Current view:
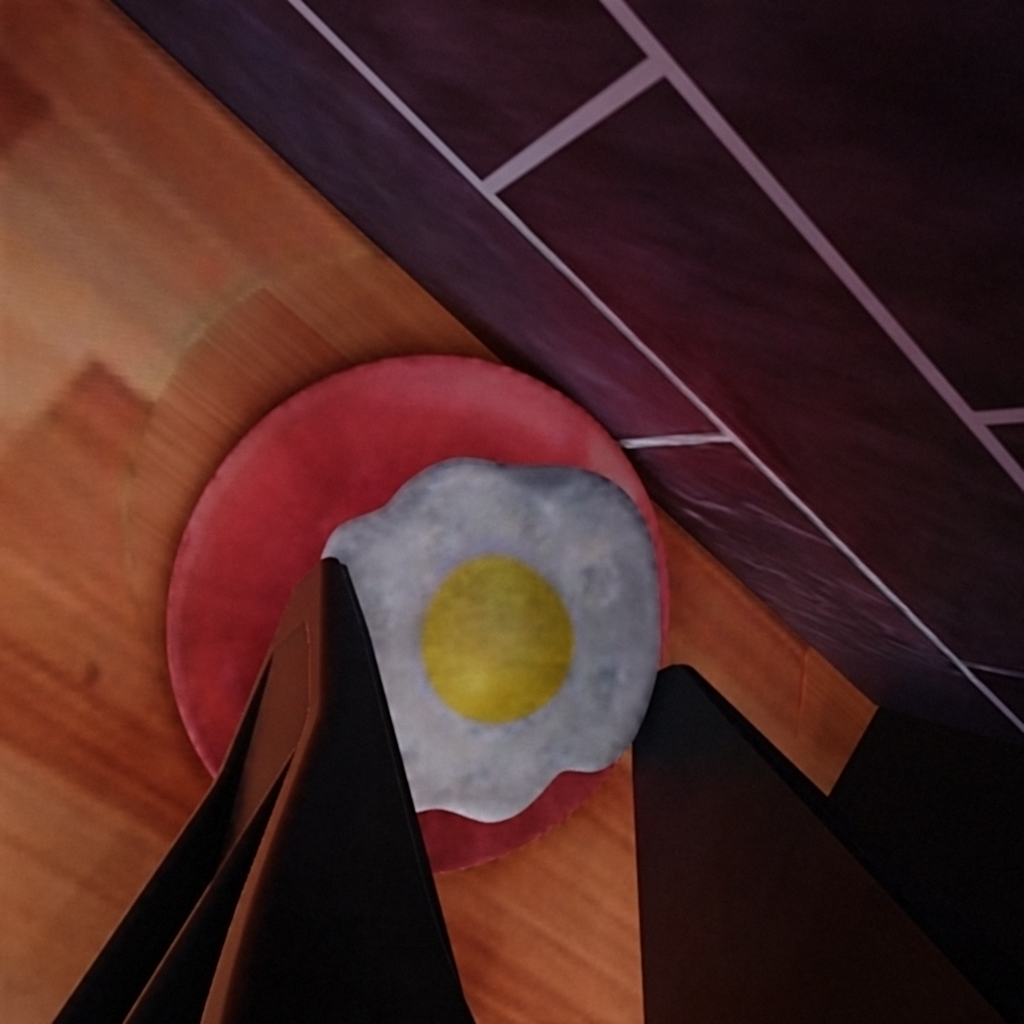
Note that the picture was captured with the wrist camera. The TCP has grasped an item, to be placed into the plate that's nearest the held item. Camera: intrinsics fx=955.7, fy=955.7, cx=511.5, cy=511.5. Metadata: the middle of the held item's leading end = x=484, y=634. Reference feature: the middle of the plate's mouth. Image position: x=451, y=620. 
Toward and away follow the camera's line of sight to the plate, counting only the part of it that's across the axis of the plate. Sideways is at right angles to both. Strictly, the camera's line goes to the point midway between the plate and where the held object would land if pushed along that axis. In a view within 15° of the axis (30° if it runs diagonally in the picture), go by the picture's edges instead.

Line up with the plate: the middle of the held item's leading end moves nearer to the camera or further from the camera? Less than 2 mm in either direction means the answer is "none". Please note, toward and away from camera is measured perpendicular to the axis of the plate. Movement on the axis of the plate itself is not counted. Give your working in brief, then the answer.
Leading end at x=484, y=634, plate at x=451, y=620
Gap along the axis ≈ 34.1 mm
Pushed straight in, it lands at x=410, y=606
Its miss has a component of 43.1 px nearer to the camera
Scale that way ≈ 5.15 px/mm
Offset = 43.1 / 5.15 = 8.4 mm
Answer: further
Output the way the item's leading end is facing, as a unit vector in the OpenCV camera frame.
[-0.41, -0.05, 0.91]
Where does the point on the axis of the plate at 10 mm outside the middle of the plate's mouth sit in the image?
x=472, y=628
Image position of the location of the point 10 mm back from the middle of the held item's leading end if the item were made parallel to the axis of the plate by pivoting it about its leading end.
x=512, y=644
